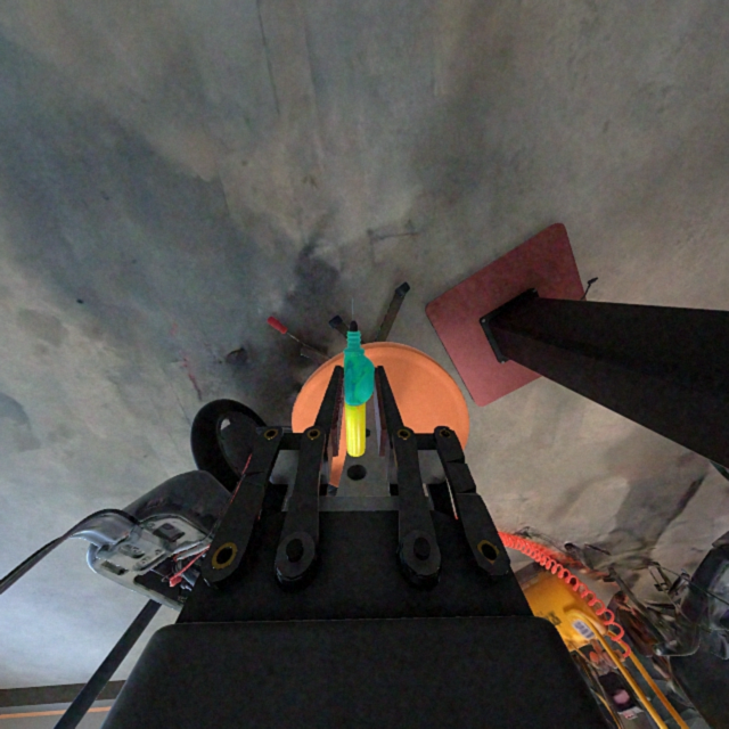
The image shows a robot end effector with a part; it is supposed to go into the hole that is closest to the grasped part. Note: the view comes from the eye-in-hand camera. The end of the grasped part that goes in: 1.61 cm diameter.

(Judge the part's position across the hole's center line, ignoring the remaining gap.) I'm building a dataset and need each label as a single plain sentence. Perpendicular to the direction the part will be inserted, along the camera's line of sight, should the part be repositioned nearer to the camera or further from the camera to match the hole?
It should be repositioned further from the camera.
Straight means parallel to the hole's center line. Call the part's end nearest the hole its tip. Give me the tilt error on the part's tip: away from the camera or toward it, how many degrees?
Toward the camera, 4°
